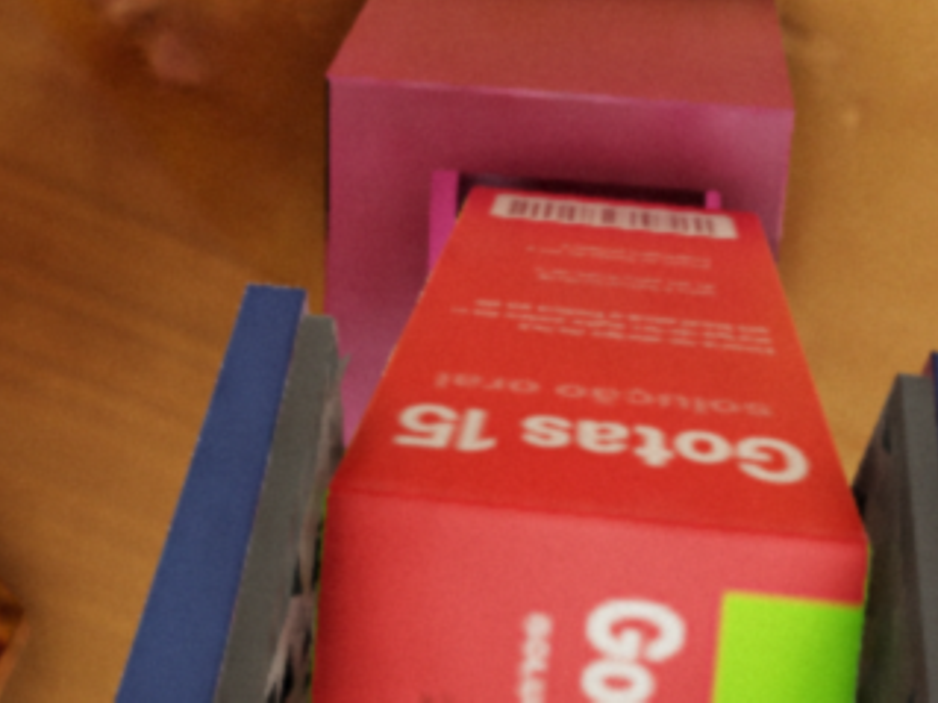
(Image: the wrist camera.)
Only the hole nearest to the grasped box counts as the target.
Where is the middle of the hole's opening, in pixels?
(566, 331)
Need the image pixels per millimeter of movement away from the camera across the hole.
7.3
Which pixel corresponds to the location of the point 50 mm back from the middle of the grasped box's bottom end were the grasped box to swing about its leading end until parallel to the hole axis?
(574, 680)
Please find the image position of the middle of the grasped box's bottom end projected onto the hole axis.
(562, 364)
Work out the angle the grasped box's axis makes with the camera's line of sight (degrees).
18°
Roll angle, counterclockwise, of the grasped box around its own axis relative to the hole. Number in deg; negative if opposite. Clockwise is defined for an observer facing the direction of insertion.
-1
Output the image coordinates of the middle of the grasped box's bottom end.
(599, 364)
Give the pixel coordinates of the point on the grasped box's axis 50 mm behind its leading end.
(586, 555)
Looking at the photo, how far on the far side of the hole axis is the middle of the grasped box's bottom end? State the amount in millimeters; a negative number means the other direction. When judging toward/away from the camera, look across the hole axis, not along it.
-0.5
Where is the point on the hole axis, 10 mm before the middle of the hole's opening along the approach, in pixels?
(561, 377)
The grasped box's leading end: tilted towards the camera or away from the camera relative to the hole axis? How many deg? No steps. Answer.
Away, 14°
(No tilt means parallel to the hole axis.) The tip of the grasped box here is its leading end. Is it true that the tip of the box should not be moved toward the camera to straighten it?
No
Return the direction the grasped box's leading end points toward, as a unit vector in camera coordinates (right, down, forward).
[0.03, -0.09, 1.00]
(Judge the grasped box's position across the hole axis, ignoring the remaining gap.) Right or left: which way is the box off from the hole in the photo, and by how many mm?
Right, 4.2 mm
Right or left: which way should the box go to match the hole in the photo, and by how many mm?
Left, 4.2 mm
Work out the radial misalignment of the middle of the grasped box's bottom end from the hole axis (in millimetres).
4.3 mm
